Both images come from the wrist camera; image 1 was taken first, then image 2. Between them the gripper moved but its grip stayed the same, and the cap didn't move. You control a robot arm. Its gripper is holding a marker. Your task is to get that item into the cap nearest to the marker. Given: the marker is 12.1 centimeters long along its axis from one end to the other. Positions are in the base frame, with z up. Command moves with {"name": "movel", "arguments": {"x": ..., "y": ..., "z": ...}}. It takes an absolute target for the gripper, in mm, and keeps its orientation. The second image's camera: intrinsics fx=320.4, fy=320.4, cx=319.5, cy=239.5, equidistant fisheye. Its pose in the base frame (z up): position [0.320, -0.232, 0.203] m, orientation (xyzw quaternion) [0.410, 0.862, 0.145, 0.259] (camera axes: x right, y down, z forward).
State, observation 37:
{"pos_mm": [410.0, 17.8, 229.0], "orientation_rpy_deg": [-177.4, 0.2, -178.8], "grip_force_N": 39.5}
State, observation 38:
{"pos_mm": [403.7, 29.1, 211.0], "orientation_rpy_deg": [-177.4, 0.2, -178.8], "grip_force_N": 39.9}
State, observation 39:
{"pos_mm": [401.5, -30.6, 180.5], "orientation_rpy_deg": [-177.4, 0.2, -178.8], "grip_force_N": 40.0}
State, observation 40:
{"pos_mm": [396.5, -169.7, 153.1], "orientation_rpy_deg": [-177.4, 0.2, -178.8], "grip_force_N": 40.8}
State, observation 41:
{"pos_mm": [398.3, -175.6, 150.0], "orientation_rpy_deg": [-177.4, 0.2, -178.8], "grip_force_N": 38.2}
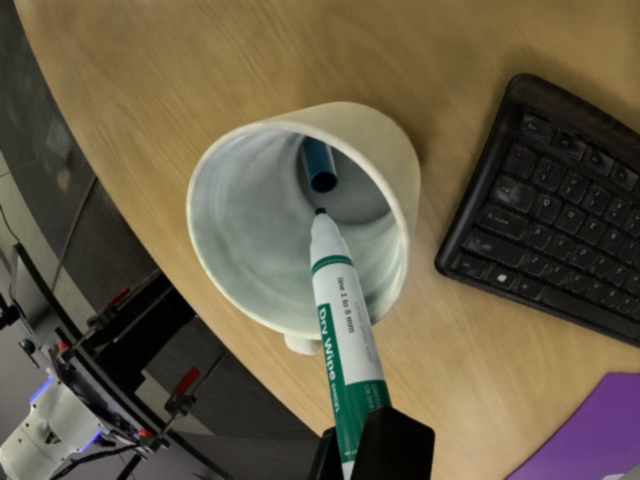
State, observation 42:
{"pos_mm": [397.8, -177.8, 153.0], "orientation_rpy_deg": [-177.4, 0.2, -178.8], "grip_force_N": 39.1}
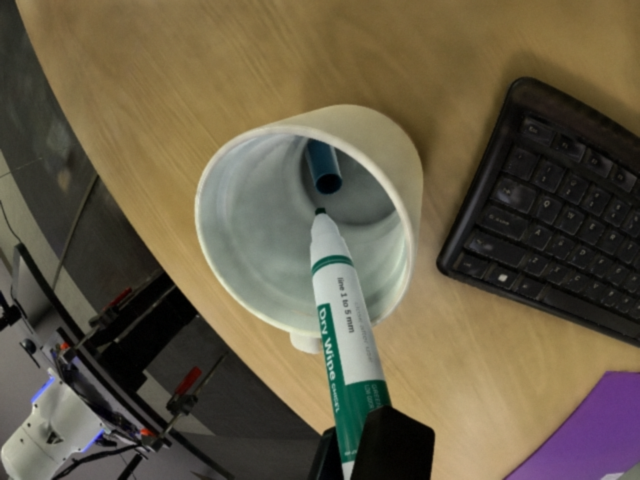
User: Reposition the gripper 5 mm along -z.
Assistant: {"name": "movel", "arguments": {"x": 397.8, "y": -177.8, "z": 148.0}}
